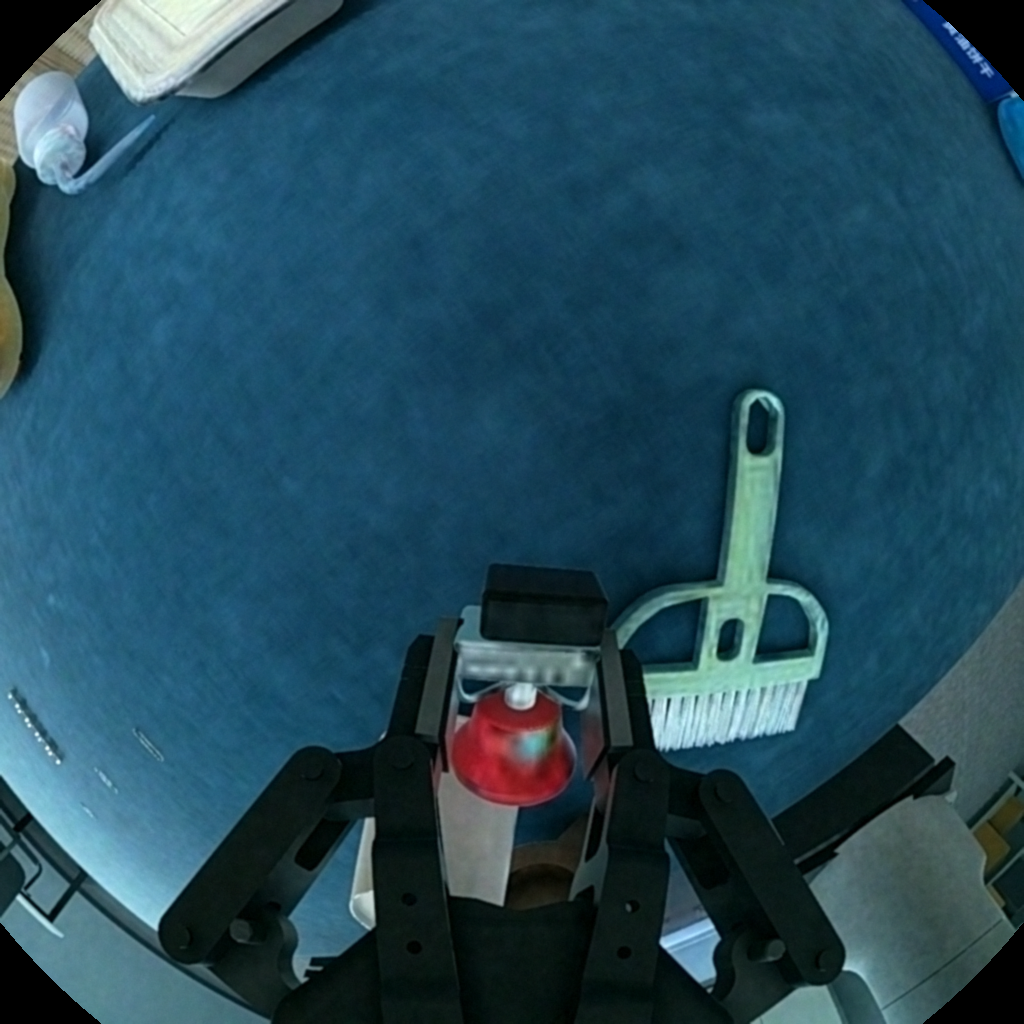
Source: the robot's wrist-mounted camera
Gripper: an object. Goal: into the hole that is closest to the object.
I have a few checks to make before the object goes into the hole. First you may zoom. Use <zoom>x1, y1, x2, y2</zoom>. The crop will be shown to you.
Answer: <zoom>210, 434, 800, 1024</zoom>
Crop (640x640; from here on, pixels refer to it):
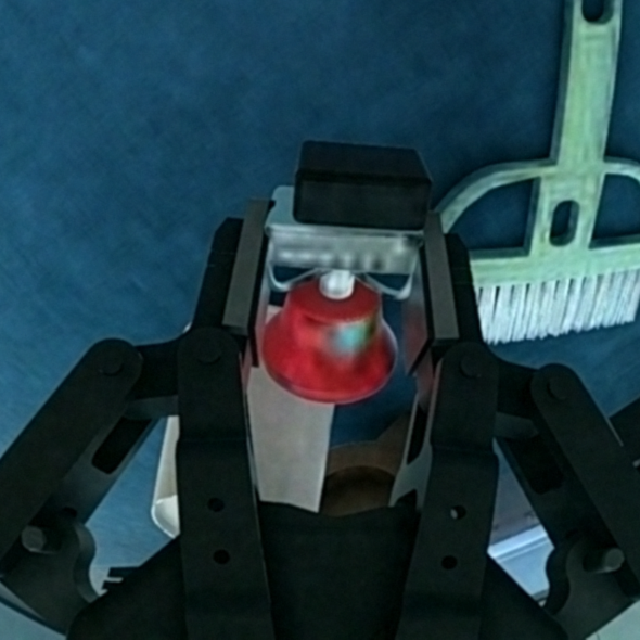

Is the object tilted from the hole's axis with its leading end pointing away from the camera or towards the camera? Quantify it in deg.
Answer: 5 deg away

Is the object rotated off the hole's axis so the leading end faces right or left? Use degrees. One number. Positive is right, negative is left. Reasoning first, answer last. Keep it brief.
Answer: Leading end at (327, 357)
50 mm back along its center line: (344, 212)
If it were straight, that would be at (284, 213)
The difference has a component of 56.9 px right
At about 4.07 px/mm, that's 56.9 / 4.07 = 14.0 mm
Its back end leans asin(14.0 / 50) = 16° that way, so its leading end points left
So: -16

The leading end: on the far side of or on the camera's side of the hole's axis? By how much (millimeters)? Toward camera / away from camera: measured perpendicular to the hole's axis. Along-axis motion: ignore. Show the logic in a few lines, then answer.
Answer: Leading end at (327, 357), hole at (355, 503)
Gap along the axis ≈ 94.0 mm
Pushed straight in, it lands at (375, 501)
Its miss has a component of 4.5 px towards the camera
Scale that way ≈ 1.9 px/mm
Offset = 4.5 / 1.9 = 2.4 mm
So: 2.4 mm to the camera's side

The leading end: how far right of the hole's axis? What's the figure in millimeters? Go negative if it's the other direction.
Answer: 7.9

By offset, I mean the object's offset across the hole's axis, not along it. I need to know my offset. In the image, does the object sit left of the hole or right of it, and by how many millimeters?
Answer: Right of it, 7.9 mm
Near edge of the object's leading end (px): (343, 406)
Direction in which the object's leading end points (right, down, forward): [-0.09, 0.97, 0.23]
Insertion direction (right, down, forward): [0.21, 0.96, 0.21]
